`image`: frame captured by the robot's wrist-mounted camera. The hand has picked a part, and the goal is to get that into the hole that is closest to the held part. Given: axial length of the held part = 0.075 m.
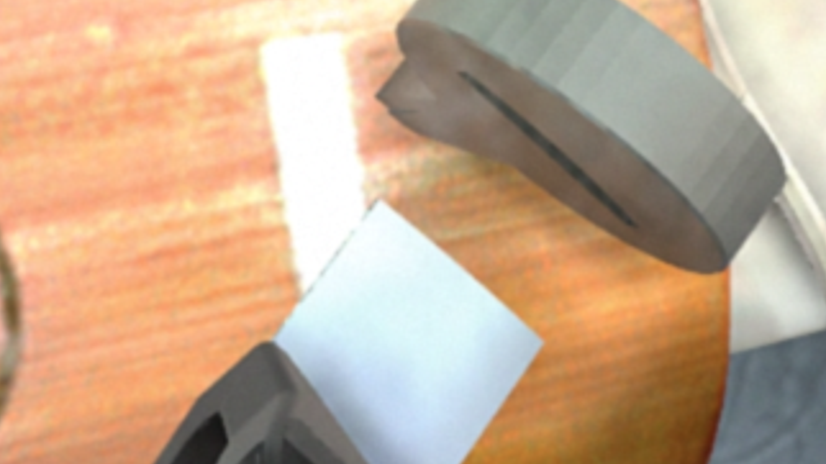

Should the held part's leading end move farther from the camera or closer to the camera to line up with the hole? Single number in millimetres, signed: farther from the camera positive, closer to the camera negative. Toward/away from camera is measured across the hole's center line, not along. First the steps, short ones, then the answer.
Leading end at [463, 272], hole at [554, 152]
Gap along the axis ≈ 23.5 mm
Pushed straight in, it lands at [559, 145]
Its miss has a component of 8.6 px closer to the camera
Scale that way ≈ 1.41 px/mm
Offset = 8.6 / 1.41 = 6.1 mm
=> +6.1
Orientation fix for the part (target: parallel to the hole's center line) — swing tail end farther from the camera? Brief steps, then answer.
If it were straight, the part would be seen about 84° from end-on
It's seen about 79° from end-on
Its tail end leans 84 - 79 = 5° closer to the camera, so its leading end points farther from the camera
=> yes
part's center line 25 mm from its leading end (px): [360, 413]
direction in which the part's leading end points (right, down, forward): [0.58, -0.77, 0.25]
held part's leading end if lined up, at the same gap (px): [461, 276]
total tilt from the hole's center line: 4 deg
